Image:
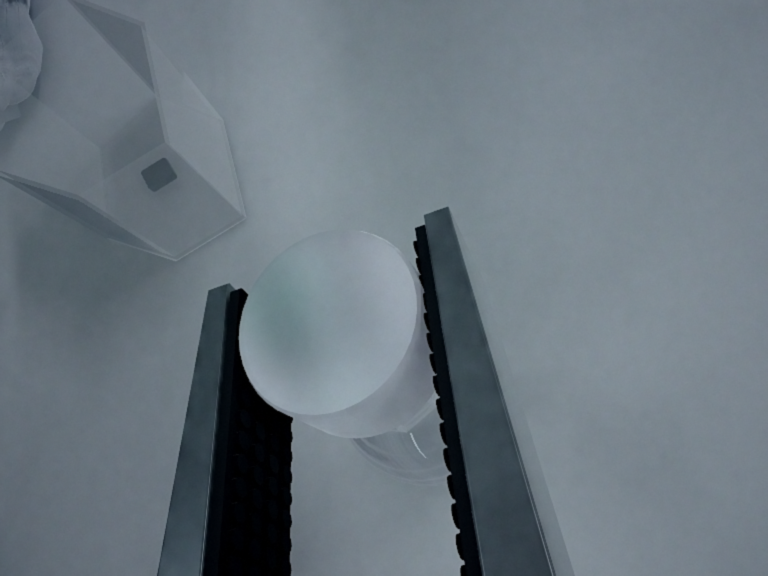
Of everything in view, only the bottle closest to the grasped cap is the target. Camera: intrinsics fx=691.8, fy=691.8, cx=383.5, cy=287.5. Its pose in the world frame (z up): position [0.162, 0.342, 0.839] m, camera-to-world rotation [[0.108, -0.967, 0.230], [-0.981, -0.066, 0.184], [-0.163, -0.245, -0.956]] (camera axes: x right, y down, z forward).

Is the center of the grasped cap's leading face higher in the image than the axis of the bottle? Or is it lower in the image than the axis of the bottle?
Lower
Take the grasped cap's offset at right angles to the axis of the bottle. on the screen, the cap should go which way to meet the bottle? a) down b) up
b
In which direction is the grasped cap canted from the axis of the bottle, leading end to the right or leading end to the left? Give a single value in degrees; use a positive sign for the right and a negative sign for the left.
+11
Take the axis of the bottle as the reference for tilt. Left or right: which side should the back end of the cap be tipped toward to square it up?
Right
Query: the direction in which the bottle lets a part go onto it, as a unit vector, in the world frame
[0.00, 0.00, -1.00]
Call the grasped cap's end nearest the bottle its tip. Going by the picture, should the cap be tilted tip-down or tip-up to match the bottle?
tip-up
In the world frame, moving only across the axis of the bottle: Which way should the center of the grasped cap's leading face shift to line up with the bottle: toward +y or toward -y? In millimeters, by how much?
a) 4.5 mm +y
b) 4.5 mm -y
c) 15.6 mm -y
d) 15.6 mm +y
a
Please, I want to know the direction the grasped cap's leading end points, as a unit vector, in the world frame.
[-0.13, -0.21, -0.97]
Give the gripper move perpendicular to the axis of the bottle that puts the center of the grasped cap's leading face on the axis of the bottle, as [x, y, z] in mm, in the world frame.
[0.3, 4.5, 0.0]
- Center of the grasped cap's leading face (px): x=366, y=350
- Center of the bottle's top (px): x=380, y=375
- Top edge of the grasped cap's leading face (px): x=371, y=270
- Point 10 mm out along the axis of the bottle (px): x=373, y=369
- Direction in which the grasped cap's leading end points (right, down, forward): [0.35, 0.38, 0.86]
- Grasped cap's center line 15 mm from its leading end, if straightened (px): x=349, y=336
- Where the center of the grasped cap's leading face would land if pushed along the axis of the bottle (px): x=398, y=378
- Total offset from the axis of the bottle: 4.5 mm
